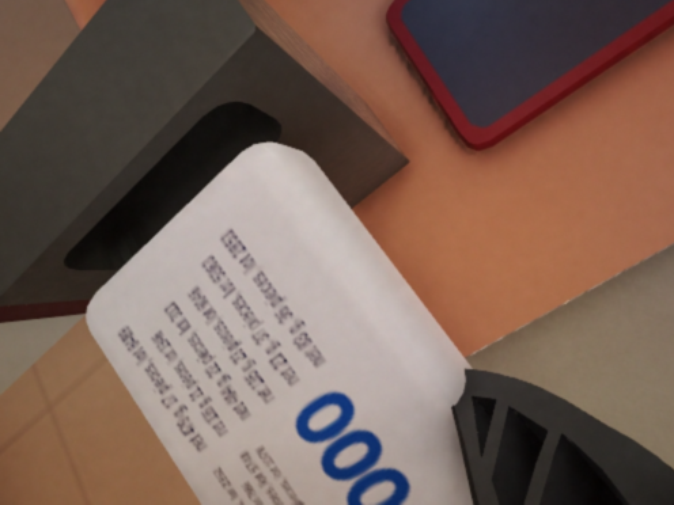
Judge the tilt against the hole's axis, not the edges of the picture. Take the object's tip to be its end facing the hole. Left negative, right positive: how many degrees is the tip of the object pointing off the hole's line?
-6°
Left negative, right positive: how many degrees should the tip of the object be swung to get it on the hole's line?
6°
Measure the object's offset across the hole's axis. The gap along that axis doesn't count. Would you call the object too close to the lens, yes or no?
Yes
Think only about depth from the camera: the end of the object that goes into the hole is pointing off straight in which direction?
Toward the camera
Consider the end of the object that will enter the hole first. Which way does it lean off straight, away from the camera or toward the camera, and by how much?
Toward the camera, 7°
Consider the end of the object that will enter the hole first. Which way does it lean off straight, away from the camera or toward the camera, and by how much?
Toward the camera, 7°
